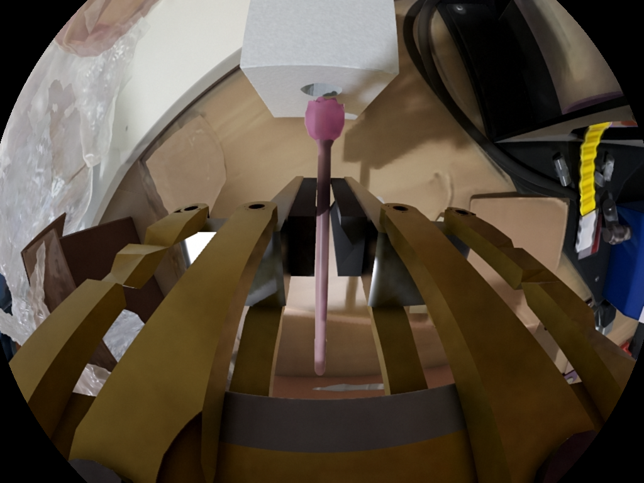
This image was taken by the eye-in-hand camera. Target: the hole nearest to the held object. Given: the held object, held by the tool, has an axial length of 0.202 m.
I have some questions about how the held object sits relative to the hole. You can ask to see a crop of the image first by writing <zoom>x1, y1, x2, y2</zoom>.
<zoom>200, 80, 430, 310</zoom>
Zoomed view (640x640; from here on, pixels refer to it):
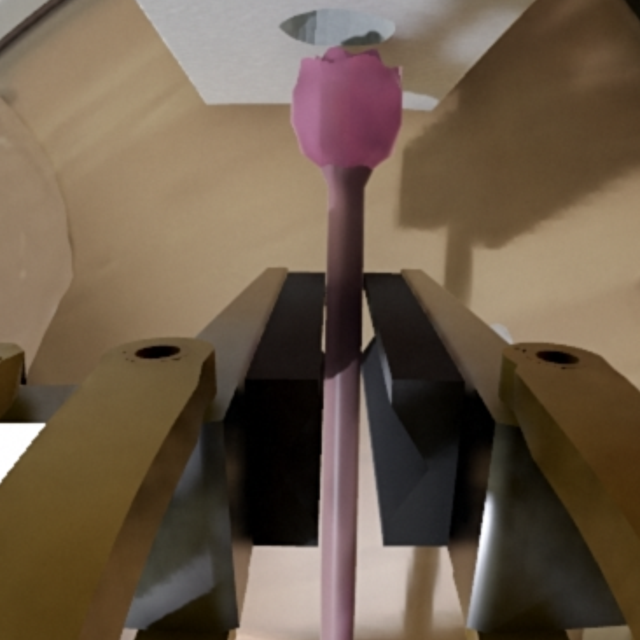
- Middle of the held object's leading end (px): (349, 53)
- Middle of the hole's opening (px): (338, 29)
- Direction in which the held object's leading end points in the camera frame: [0.02, -0.93, -0.38]
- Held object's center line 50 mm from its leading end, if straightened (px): (340, 315)
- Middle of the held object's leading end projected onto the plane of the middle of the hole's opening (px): (349, 32)
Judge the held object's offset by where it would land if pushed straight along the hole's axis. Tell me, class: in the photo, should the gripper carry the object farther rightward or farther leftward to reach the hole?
It should carry it farther leftward.
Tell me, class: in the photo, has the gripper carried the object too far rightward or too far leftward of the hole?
It has carried it too far rightward.
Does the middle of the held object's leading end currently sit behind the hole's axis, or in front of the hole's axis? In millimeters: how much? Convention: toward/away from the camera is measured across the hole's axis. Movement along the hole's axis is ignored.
Behind, 2 mm
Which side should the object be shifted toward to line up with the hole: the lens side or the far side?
the lens side
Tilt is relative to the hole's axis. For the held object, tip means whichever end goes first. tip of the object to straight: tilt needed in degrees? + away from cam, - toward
+5.3°
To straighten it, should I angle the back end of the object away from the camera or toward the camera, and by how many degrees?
Toward the camera, 5.3 degrees
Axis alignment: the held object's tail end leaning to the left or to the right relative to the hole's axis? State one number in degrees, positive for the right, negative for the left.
0.7
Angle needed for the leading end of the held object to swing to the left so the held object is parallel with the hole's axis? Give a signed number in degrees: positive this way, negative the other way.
-0.7
